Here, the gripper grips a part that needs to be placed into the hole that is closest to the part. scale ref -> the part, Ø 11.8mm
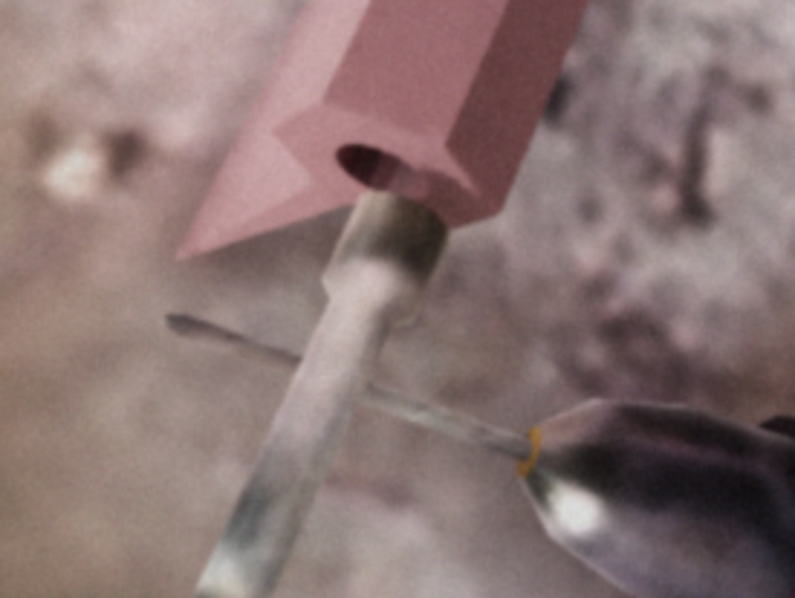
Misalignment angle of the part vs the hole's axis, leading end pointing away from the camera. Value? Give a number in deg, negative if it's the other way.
1

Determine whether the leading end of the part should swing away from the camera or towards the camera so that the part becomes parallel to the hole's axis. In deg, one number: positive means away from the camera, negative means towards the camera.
-1

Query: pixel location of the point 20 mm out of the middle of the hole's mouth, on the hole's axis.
(318, 311)

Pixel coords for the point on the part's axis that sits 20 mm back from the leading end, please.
(338, 362)

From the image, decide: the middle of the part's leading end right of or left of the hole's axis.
right

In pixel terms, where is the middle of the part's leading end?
(404, 218)

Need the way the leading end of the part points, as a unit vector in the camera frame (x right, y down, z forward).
[0.42, -0.81, 0.41]

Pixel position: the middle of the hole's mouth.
(381, 172)

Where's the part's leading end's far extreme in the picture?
(396, 235)

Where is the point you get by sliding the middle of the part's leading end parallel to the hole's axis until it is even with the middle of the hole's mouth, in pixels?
(421, 179)

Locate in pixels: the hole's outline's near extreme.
(389, 153)

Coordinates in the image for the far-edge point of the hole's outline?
(374, 190)

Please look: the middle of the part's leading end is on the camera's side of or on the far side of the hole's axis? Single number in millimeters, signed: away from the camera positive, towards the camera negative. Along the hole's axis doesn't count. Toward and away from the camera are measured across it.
-3
